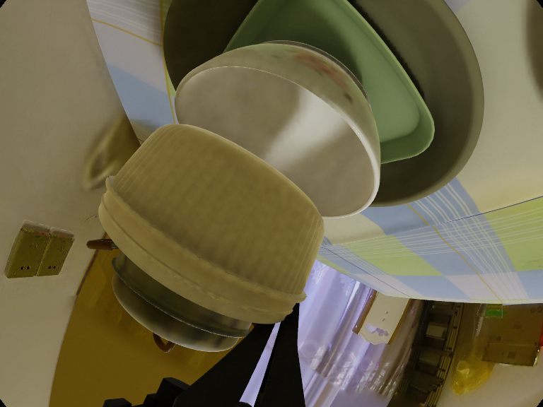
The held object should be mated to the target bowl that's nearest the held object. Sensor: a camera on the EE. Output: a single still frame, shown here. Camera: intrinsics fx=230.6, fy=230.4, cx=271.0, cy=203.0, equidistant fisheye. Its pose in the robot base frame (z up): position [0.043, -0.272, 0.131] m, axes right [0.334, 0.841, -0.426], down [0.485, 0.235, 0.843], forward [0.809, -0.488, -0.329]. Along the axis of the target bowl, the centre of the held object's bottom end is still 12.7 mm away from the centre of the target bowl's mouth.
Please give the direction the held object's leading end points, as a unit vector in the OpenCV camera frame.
[0.50, -0.85, 0.15]
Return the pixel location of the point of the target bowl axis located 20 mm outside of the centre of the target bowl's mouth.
[248, 188]
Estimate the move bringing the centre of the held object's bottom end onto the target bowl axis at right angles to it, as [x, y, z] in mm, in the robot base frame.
[-1.0, 7.9, 0.0]
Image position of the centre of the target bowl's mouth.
[265, 159]
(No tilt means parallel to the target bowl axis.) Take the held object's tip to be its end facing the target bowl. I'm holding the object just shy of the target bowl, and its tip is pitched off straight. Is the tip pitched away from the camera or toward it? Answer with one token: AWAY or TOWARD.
TOWARD
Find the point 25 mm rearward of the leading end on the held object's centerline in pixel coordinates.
[220, 215]
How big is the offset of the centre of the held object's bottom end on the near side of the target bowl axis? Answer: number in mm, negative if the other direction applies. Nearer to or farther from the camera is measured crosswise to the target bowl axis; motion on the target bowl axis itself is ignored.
-5.8
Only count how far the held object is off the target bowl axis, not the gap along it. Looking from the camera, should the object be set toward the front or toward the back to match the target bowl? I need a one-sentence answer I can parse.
It should be set toward the front.
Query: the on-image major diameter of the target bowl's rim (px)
215
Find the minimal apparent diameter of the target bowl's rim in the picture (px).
117
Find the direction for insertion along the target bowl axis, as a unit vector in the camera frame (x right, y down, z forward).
[0.43, -0.84, 0.33]
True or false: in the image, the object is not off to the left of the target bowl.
False
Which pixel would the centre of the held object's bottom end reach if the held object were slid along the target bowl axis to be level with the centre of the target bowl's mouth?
[254, 158]
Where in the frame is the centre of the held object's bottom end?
[244, 176]
